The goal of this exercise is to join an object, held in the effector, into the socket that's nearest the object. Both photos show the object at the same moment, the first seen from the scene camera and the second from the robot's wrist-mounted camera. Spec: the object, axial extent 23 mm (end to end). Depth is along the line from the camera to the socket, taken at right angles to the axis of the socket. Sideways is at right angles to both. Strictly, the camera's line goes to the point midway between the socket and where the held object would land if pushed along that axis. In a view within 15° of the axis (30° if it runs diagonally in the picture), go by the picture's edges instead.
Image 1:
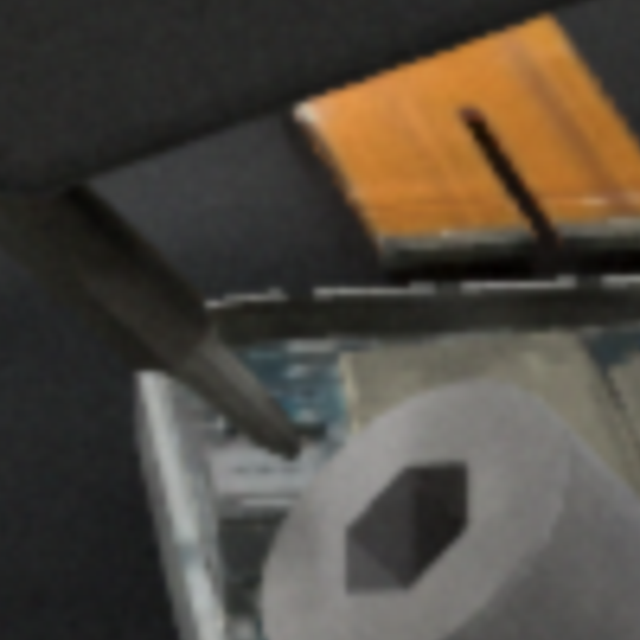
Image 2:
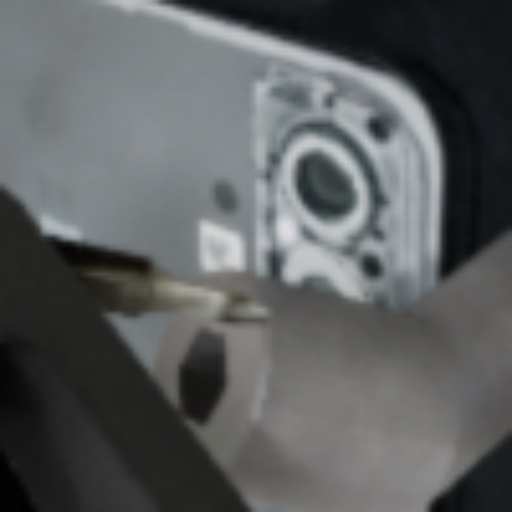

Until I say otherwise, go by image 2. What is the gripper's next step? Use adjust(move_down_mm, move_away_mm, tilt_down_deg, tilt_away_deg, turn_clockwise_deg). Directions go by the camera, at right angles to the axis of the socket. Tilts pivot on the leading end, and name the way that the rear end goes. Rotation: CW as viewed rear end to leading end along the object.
adjust(5.2, 8.1, -1, -4, 0)
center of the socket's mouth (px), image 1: (406, 527)
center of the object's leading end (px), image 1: (293, 450)
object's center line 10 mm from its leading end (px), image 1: (163, 328)
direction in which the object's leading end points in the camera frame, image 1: [0.56, 0.54, 0.63]
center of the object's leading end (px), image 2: (264, 315)
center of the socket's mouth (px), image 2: (202, 376)
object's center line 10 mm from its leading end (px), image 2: (131, 285)
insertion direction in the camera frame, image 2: [0.88, 0.25, 0.40]
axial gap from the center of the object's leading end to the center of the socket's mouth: 1 mm
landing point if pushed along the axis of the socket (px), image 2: (273, 317)
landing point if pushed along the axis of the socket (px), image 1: (303, 460)
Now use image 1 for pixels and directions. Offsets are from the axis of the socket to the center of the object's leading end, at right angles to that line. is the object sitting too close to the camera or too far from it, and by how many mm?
too far from the camera, 10 mm
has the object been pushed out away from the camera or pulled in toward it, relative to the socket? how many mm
pushed out away from the camera, 10 mm
